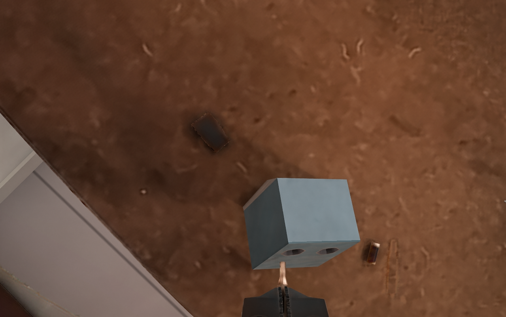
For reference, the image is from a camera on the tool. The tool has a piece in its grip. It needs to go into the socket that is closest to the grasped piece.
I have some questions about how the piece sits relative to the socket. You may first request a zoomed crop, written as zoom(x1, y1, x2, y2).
zoom(240, 217, 340, 317)
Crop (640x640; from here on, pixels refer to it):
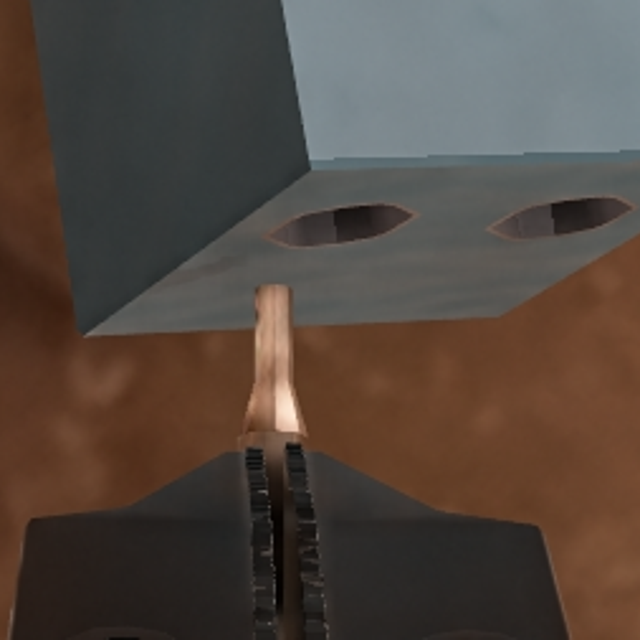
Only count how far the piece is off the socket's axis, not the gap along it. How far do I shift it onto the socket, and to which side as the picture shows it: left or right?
4.9 mm to the right
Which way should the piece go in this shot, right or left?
It should go right.
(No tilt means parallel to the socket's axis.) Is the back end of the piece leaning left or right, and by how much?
Left, 9°
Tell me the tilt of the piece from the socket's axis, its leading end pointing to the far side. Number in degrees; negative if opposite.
1
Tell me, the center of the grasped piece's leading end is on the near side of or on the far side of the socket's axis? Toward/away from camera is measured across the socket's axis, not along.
Far side
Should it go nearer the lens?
Yes
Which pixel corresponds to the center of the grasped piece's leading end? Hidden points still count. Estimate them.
[273, 288]
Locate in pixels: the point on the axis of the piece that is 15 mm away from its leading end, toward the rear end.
[273, 526]
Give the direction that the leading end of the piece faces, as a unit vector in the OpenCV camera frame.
[0.02, -0.91, 0.41]
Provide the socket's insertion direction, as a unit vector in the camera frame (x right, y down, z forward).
[-0.14, -0.90, 0.40]
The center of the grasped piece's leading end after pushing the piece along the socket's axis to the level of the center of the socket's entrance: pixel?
[266, 248]
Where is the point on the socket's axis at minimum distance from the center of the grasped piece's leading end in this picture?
[348, 267]
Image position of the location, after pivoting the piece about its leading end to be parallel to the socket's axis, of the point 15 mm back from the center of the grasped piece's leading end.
[312, 524]
